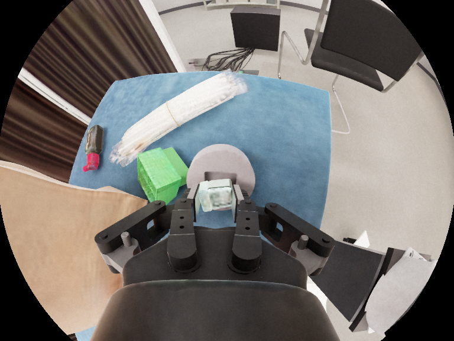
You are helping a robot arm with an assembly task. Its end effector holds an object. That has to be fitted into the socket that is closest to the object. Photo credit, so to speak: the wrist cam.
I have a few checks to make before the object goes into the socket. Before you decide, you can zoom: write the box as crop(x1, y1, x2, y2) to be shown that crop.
crop(180, 130, 280, 230)
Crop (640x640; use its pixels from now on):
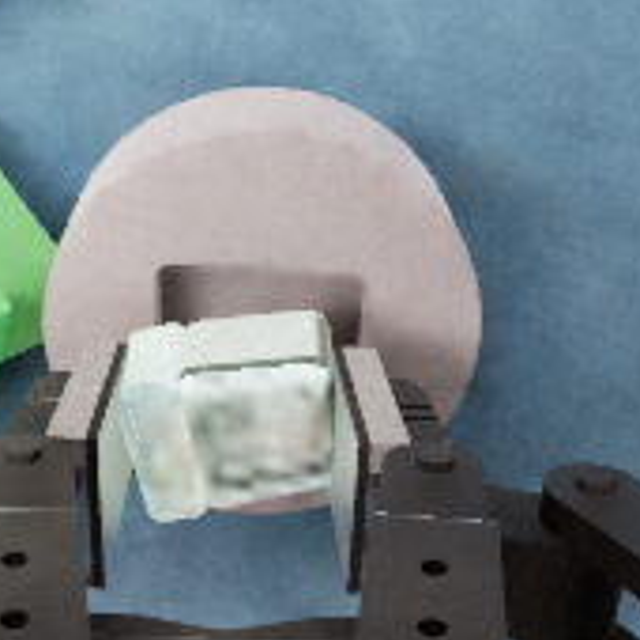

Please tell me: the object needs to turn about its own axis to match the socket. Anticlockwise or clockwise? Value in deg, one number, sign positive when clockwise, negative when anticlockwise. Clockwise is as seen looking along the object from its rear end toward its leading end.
11

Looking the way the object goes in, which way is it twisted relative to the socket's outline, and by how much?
Counterclockwise, 11°

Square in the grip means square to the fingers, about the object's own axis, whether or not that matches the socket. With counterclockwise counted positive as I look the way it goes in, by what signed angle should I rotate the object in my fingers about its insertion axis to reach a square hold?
-12°

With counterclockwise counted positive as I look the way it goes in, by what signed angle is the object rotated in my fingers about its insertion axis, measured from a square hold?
12°

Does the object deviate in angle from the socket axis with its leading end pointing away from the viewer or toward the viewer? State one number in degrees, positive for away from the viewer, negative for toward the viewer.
4
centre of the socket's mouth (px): (262, 342)
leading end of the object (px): (236, 380)
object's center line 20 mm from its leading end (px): (236, 443)
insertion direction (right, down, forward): [-0.04, -0.42, 0.91]
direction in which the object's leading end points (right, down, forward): [-0.05, -0.36, 0.93]
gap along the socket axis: 12 mm
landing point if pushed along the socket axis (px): (237, 342)
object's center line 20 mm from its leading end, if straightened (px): (235, 451)
